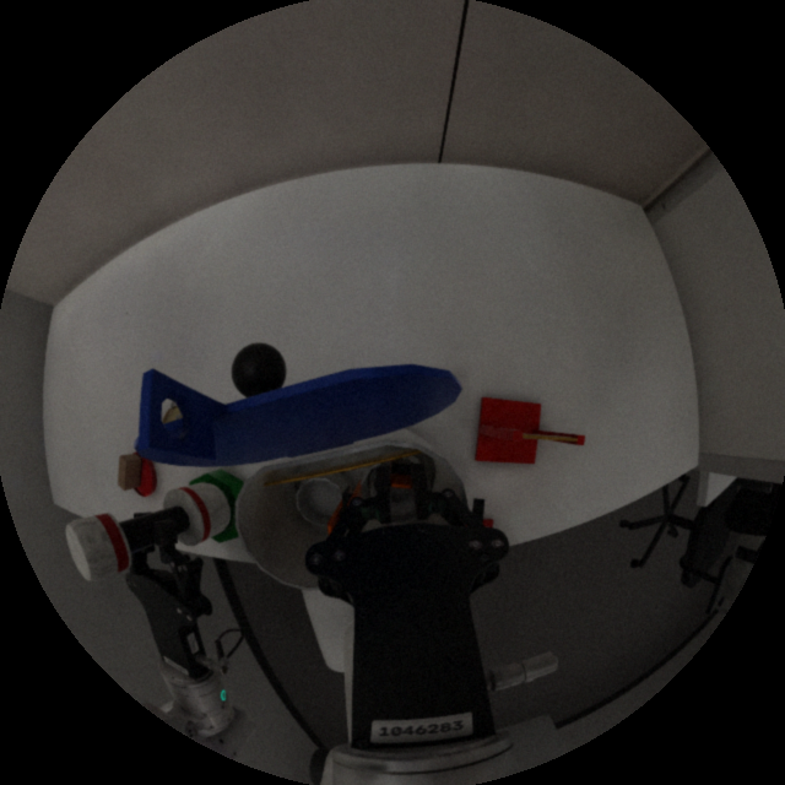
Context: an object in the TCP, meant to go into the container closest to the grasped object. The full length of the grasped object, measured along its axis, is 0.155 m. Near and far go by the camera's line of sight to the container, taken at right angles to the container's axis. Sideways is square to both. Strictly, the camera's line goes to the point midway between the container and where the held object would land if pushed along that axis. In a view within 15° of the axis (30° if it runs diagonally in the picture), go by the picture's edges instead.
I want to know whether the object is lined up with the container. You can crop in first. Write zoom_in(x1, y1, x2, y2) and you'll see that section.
zoom_in(50, 430, 270, 650)
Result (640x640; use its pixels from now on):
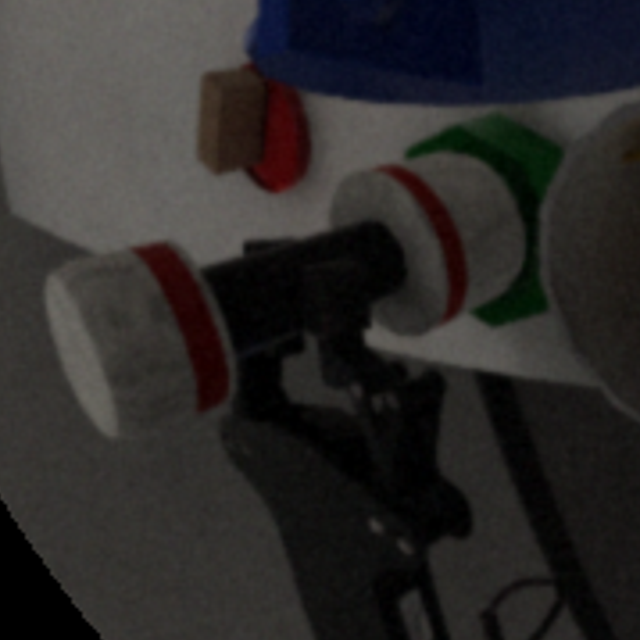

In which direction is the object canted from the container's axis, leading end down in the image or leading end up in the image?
down

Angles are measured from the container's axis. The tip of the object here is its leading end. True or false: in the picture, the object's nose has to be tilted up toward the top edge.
True

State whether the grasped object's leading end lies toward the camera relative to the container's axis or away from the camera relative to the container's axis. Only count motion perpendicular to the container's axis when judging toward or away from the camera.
toward

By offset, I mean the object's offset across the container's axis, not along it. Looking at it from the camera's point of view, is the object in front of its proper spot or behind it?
front

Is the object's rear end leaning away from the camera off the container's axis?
yes

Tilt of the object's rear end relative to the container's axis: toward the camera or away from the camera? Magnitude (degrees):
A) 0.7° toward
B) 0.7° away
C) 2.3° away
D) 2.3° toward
C
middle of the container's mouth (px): [472, 229]
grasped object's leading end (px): [472, 222]
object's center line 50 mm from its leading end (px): [372, 259]
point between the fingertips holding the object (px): [301, 260]
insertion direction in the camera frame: [0.01, 0.07, 1.00]
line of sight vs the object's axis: 45.0°
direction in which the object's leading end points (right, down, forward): [0.07, 0.11, 0.99]
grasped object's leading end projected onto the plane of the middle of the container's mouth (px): [501, 207]
